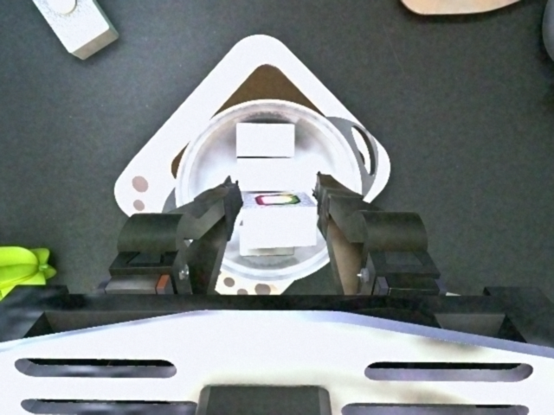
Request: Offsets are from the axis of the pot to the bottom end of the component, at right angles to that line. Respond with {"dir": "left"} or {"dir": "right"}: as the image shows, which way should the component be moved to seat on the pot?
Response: {"dir": "left"}
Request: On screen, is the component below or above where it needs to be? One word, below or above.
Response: below
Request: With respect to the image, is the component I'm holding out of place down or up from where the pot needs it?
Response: down
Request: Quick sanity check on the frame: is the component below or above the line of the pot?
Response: Below
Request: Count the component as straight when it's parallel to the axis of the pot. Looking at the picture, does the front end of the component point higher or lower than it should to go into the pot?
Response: higher
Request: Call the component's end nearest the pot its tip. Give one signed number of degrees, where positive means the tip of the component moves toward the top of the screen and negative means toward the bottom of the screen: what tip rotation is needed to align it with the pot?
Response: -5
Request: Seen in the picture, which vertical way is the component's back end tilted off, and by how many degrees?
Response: Down, 5°
